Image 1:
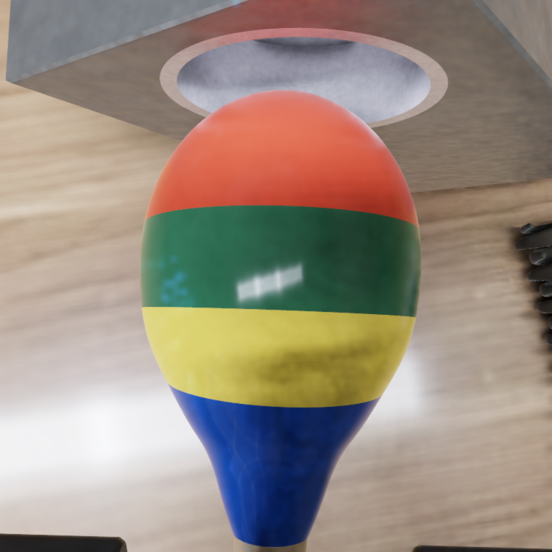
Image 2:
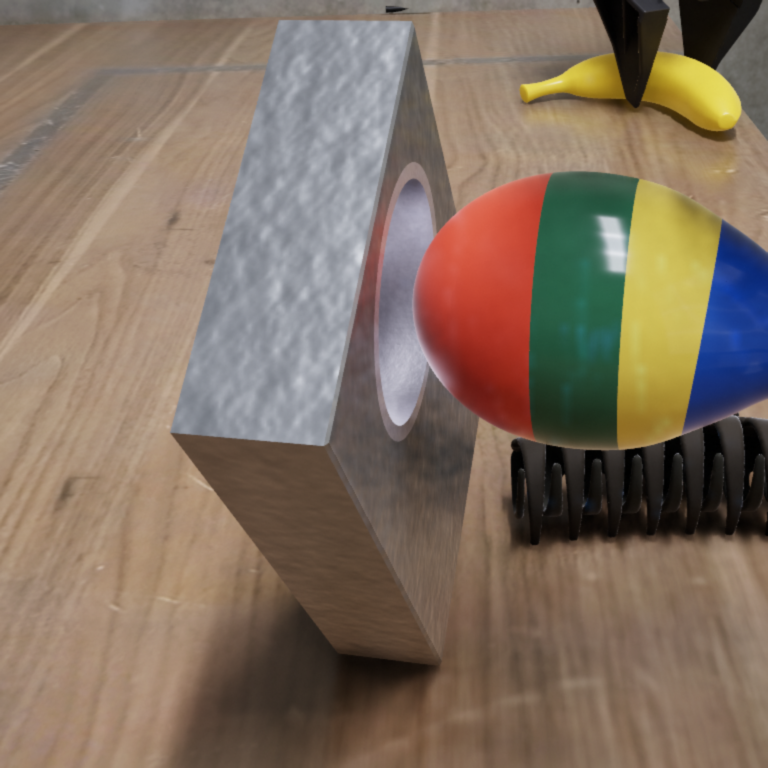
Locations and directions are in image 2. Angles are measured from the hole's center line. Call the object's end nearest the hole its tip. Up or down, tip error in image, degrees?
Up 3°
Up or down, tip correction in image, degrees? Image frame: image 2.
Down 3°
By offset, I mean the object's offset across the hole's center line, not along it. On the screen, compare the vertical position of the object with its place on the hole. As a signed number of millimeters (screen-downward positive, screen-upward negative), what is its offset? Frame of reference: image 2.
-2 mm
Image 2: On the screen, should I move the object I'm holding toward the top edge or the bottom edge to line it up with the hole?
bottom
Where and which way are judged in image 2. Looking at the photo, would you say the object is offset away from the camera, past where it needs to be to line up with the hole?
No
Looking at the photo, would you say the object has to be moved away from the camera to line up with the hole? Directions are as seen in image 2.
Yes
